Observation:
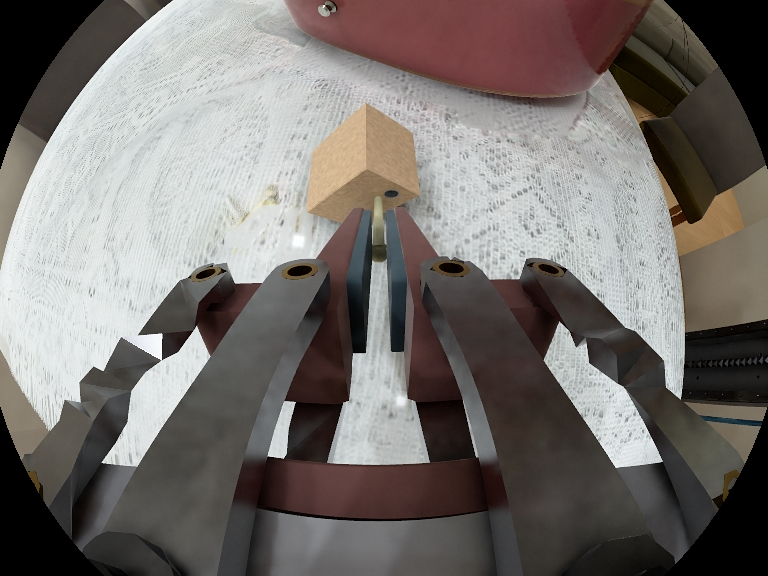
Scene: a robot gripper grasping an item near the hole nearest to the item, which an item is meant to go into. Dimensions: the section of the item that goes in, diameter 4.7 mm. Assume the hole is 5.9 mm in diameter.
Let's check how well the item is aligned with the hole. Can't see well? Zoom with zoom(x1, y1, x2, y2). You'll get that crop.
zoom(330, 160, 430, 260)
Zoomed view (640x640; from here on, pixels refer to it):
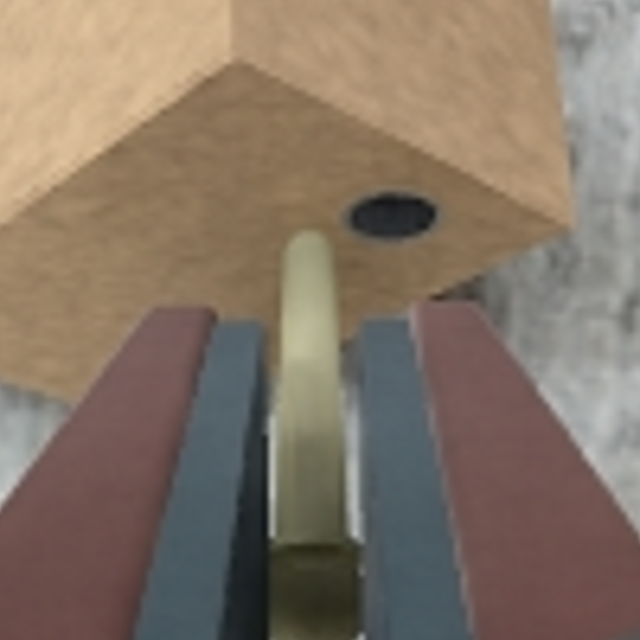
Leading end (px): [309, 240]

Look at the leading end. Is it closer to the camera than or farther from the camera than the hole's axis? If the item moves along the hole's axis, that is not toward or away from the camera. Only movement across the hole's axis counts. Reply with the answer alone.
Farther
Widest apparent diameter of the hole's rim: 87 px
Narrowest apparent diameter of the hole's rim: 44 px
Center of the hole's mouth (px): [392, 217]
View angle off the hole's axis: 59°
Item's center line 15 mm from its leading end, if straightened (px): [315, 437]
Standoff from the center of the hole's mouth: 0.2 mm
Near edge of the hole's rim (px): [392, 194]
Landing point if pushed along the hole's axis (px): [309, 237]
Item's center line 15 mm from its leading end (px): [310, 435]
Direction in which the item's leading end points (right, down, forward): [-0.02, -0.98, 0.22]
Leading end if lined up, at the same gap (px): [392, 220]
